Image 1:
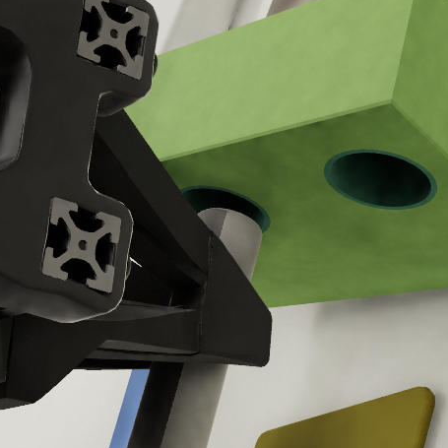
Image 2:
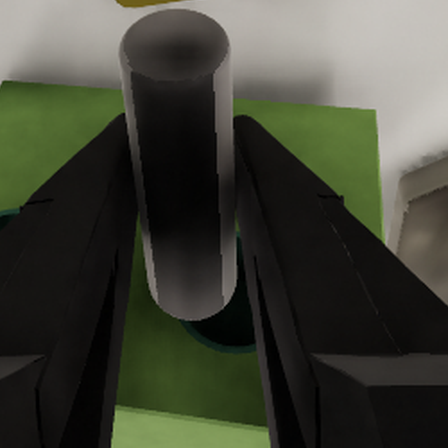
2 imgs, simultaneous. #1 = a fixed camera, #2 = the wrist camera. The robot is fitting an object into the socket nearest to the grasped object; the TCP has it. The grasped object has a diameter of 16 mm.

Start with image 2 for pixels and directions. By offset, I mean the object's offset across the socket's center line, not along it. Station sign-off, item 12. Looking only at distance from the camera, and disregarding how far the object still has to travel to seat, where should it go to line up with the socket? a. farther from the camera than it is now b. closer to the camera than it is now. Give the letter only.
a
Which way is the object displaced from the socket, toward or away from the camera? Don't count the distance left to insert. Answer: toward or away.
toward
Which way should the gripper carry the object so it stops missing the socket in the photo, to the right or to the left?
It should carry it to the right.
